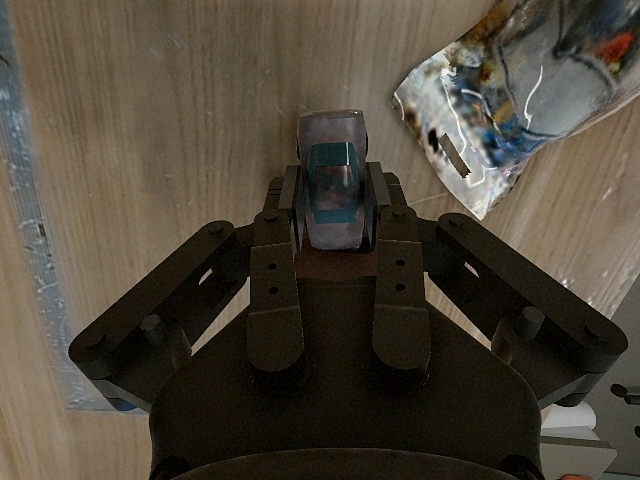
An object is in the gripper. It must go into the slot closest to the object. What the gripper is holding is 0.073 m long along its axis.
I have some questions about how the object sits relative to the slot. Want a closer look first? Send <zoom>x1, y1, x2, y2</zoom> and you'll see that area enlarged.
<zoom>210, 30, 470, 290</zoom>
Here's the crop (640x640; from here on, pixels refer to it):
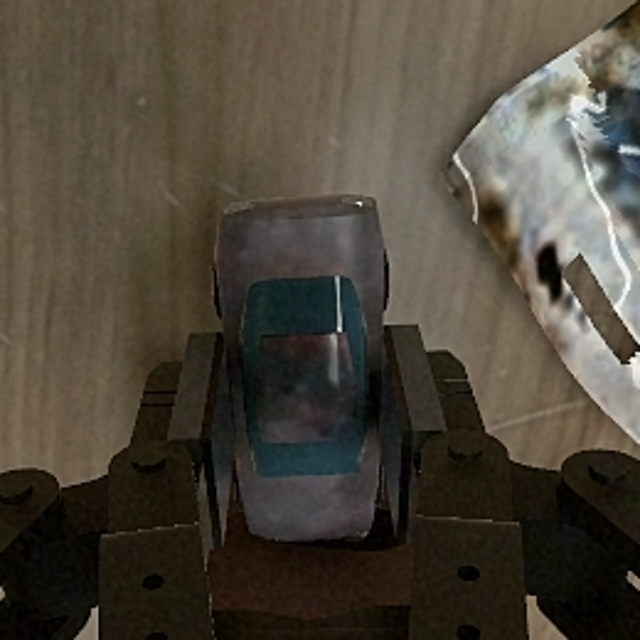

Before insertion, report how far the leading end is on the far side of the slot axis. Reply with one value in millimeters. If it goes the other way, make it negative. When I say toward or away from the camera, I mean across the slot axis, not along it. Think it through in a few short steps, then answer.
Leading end at (310, 537), slot at (332, 526)
Gap along the axis ≈ 1.7 mm
Pushed straight in, it lands at (309, 543)
Its miss has a component of 20.9 px to the near side
Scale that way ≈ 3.1 px/mm
Offset = 20.9 / 3.1 = 6.7 mm
=> -6.7

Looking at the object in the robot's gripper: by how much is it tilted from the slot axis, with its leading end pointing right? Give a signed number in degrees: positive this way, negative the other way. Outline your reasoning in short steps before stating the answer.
Leading end at (310, 537)
50 mm back along its center line: (302, 324)
If it were straight, that would be at (347, 329)
The difference has a component of 45.4 px left
At about 5.71 px/mm, that's 45.4 / 5.71 = 8.0 mm
Its back end leans asin(8.0 / 50) = 9° that way, so its leading end points right
=> 9

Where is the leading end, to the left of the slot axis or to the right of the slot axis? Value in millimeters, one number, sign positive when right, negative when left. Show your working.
Leading end at (310, 537), slot at (332, 526)
Gap along the axis ≈ 1.7 mm
Pushed straight in, it lands at (309, 543)
Its miss has a component of 19.4 px left
Scale that way ≈ 4.62 px/mm
Offset = 19.4 / 4.62 = 4.2 mm
=> -4.2

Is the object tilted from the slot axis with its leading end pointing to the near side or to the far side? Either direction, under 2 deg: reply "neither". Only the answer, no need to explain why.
neither
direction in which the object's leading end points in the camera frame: [0.06, 0.76, 0.64]
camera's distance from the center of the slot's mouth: 19.1 cm
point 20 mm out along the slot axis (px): (346, 454)
